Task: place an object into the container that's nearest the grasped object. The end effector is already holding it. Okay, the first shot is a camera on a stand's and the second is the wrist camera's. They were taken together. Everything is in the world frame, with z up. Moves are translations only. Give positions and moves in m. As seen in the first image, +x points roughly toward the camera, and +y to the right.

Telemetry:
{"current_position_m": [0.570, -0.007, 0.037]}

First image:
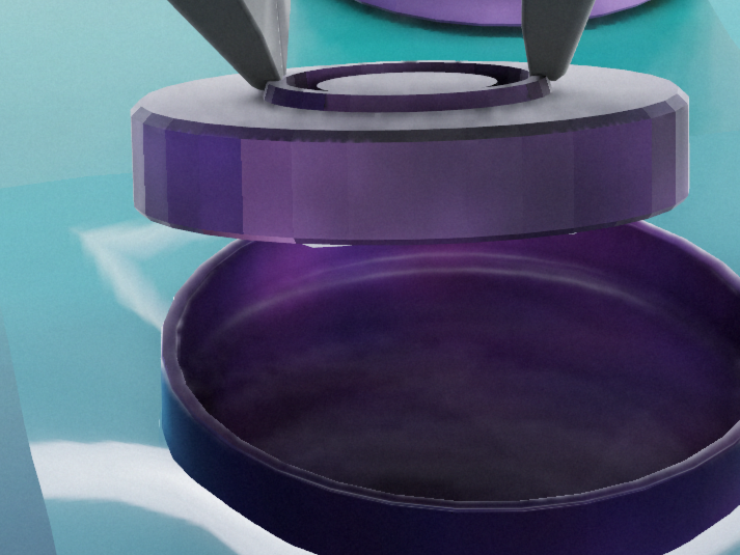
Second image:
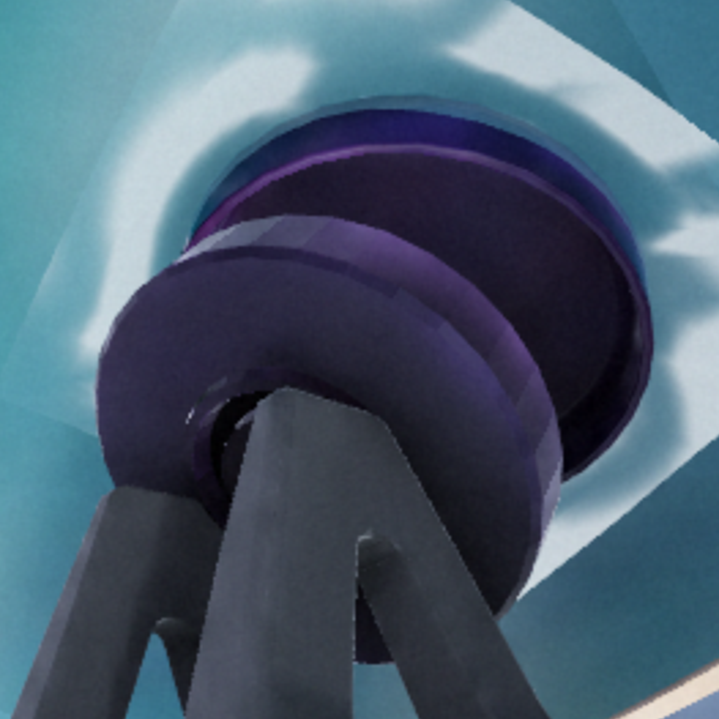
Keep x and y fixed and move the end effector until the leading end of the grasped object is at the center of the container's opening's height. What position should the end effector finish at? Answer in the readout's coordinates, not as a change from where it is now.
[0.570, -0.007, 0.025]
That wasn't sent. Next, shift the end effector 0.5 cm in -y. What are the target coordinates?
[0.570, -0.012, 0.037]
